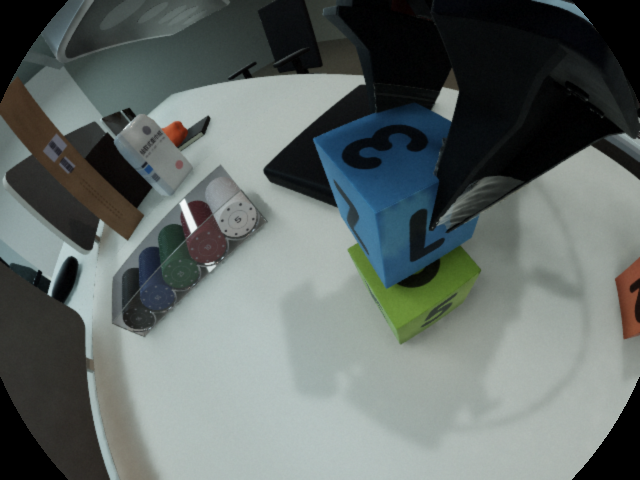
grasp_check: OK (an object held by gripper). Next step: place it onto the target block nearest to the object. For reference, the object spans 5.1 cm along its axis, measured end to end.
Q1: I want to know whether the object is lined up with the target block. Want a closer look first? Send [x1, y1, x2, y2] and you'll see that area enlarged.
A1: [230, 70, 580, 420]
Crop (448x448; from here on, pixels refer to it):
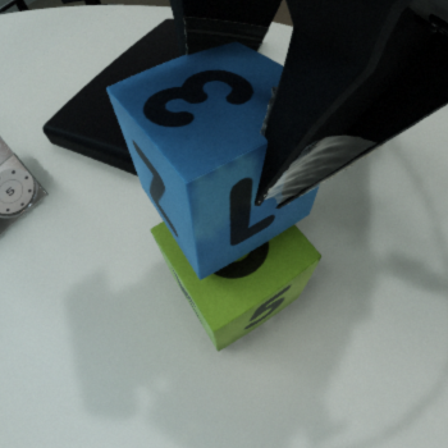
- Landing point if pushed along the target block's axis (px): [224, 208]
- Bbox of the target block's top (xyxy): [148, 170, 323, 333]
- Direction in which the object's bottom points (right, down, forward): [0.29, 0.56, 0.78]
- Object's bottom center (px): [223, 199]
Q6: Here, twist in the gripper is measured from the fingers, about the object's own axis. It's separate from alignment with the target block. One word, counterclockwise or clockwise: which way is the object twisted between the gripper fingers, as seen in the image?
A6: counterclockwise
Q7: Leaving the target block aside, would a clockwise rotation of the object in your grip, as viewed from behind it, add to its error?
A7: No
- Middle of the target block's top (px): [233, 242]
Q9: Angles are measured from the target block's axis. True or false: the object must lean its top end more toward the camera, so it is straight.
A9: True
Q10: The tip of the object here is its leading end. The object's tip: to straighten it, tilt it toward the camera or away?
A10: Away, by 2°.
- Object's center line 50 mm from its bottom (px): [216, 89]
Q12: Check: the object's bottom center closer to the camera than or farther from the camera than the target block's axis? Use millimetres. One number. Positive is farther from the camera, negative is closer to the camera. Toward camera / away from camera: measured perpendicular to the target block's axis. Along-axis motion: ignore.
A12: +16
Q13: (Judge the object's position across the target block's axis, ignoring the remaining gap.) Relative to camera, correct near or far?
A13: Near
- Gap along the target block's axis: 6 mm
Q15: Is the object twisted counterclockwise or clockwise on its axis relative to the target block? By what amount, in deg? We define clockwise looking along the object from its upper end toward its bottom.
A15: Clockwise, 2°
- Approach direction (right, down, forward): [0.34, 0.53, 0.78]
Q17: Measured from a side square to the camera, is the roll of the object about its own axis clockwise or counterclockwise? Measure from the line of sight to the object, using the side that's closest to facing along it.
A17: Counterclockwise
